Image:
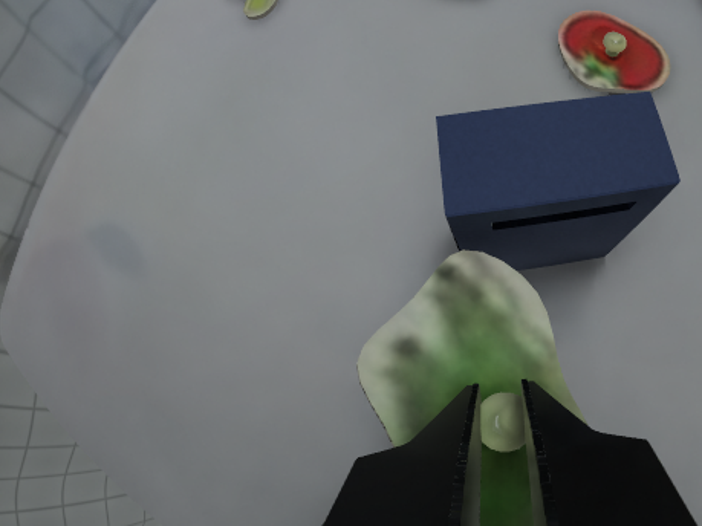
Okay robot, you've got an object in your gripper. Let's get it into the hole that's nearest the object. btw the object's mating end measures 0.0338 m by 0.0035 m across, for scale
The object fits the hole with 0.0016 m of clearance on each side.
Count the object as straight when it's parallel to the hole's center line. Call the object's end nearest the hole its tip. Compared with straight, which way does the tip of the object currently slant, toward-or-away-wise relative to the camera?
Away from the camera

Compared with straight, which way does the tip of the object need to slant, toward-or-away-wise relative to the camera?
Toward the camera

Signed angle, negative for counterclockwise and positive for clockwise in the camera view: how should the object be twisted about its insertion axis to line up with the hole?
-24°

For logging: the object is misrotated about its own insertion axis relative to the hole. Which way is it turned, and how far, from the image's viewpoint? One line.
clockwise 24 degrees

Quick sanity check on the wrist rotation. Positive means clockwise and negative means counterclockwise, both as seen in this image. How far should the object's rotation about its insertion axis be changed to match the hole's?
-24°

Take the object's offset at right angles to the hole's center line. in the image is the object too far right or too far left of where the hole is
too far left

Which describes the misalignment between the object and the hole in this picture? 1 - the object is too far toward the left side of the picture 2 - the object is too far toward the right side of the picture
1

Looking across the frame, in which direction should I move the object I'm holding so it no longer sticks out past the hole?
To the right.

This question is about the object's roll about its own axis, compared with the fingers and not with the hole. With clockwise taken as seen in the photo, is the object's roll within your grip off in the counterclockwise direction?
No
